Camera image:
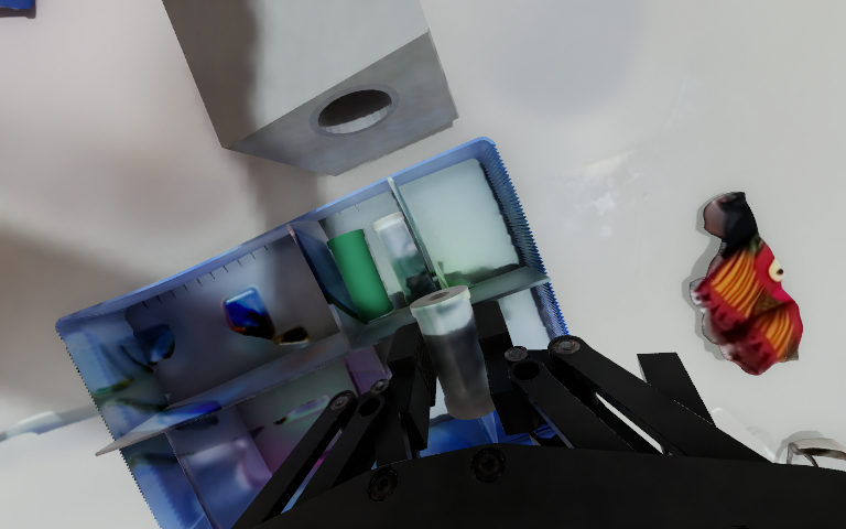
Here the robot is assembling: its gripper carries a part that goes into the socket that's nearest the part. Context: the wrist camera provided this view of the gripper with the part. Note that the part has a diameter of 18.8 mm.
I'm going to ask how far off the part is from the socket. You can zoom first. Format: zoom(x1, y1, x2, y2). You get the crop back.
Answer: zoom(180, 40, 630, 490)
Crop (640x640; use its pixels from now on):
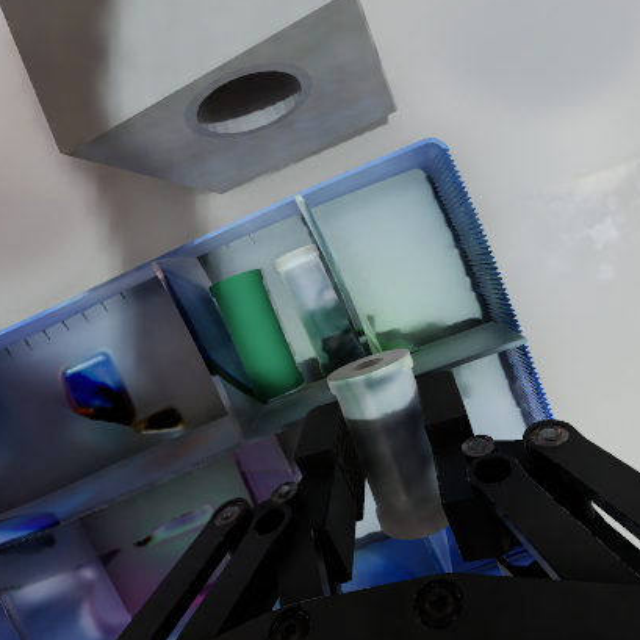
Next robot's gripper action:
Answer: Move the part 4.2 mm left and 3.7 mm away from the camera. Then guide it straight in.
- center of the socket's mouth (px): (250, 105)
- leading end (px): (367, 364)
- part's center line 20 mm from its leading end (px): (397, 448)
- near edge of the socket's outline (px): (238, 77)
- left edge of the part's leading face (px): (326, 378)
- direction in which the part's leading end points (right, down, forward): [-0.34, -0.94, -0.07]
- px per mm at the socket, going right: 4.6
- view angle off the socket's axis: 65 deg
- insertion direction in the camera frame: [-0.35, -0.94, -0.07]
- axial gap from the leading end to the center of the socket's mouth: 61.5 mm
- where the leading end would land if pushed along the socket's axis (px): (266, 90)
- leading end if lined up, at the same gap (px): (348, 368)
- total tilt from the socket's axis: 1 deg
